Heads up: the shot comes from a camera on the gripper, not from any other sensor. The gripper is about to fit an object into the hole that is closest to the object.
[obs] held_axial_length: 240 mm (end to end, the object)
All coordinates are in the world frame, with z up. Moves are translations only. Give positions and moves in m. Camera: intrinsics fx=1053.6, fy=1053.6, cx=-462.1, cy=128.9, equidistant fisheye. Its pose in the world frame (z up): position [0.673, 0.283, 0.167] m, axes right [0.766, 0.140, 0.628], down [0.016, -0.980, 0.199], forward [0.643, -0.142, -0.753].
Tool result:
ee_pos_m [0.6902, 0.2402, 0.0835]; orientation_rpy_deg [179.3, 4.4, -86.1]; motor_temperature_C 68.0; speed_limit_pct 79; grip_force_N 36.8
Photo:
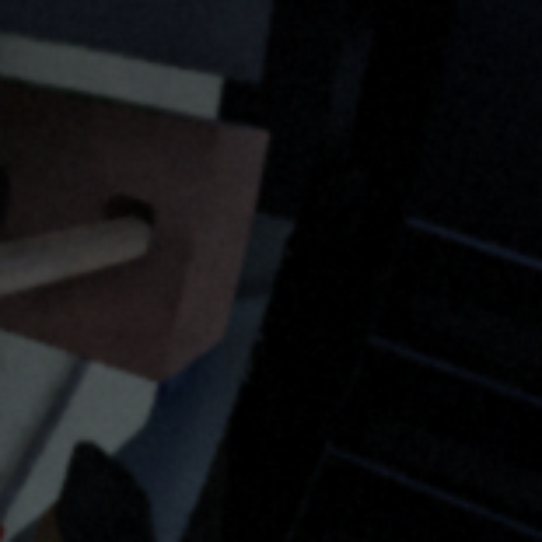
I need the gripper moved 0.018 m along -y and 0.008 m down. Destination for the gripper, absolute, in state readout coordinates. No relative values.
[0.6902, 0.2222, 0.0755]
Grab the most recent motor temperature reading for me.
68.0 C
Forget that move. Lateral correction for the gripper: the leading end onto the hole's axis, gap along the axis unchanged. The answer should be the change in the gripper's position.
[0.0000, 0.0013, -0.0039]
